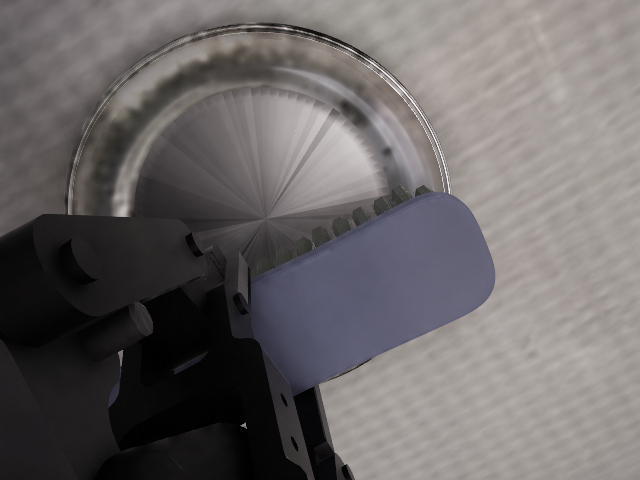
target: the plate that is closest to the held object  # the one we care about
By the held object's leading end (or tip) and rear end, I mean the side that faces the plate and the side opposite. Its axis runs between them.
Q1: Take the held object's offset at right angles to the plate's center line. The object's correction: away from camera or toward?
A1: Toward the camera.
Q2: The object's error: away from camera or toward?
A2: Away from the camera.
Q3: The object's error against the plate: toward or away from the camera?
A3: Away
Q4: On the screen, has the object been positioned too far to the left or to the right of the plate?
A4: It has been positioned too far to the right.
